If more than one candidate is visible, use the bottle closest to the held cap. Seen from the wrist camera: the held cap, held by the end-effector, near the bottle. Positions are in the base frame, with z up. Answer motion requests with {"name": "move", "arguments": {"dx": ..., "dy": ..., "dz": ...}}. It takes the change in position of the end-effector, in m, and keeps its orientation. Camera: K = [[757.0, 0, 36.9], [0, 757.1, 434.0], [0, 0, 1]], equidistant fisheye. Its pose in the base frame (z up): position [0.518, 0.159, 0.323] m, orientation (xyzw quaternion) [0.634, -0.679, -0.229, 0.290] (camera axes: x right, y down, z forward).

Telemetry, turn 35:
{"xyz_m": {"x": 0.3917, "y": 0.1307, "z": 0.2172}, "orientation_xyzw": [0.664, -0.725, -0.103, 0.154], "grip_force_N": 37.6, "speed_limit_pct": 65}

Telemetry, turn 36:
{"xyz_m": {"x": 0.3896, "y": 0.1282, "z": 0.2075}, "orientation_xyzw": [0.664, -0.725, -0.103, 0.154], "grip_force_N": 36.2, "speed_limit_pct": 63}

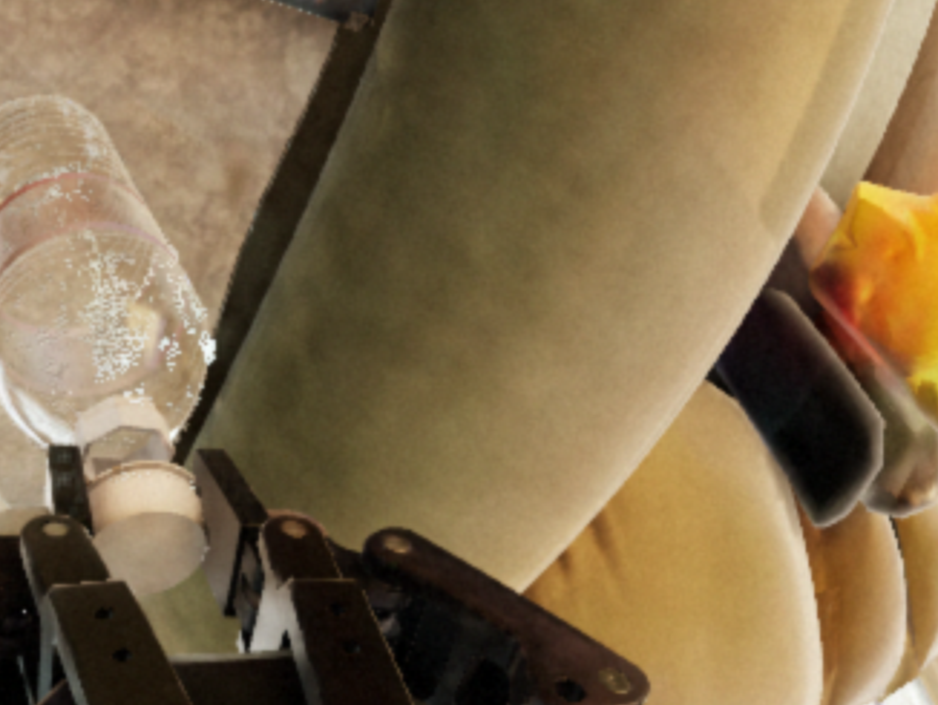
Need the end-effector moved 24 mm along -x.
{"name": "move", "arguments": {"dx": -0.0240, "dy": 0.0000, "dz": 0.0000}}

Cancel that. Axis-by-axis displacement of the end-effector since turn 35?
{"x": -0.0021, "y": -0.0025, "z": -0.0097}

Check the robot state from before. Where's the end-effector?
{"x": 0.3896, "y": 0.1282, "z": 0.2075}

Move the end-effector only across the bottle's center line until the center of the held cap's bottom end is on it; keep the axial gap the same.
{"name": "move", "arguments": {"dx": -0.0049, "dy": -0.0015, "dz": 0.0000}}
